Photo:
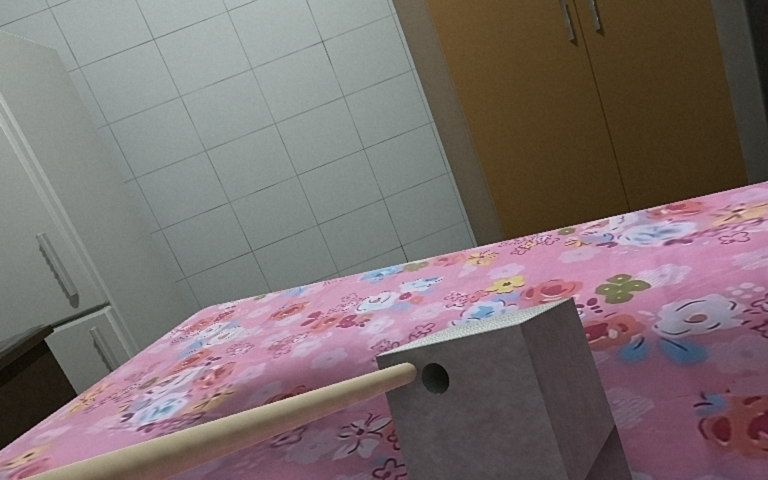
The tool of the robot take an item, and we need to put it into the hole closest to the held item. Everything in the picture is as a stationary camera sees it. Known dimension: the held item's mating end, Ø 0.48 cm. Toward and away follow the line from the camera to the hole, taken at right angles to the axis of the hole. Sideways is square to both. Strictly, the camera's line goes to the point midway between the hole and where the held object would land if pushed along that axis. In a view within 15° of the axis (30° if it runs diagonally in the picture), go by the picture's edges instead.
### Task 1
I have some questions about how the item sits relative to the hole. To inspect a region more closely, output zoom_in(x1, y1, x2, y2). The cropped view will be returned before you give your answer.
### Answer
zoom_in(360, 300, 500, 440)
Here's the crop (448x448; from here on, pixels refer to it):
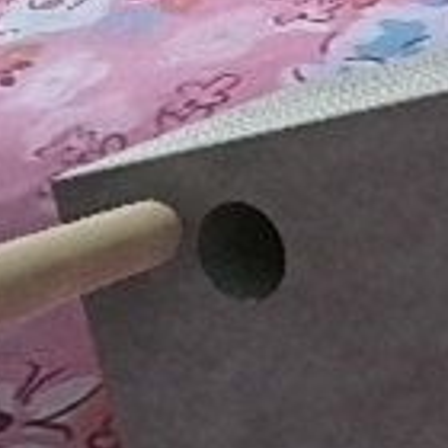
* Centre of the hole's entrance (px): (240, 251)
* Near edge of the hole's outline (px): (279, 232)
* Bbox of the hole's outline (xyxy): [196, 200, 286, 303]
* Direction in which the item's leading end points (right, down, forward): [0.59, 0.03, 0.81]
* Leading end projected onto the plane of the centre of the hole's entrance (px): (172, 223)
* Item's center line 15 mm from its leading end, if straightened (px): (42, 285)
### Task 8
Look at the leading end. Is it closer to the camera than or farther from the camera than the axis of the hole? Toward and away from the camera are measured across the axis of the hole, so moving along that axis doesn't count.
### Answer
Farther
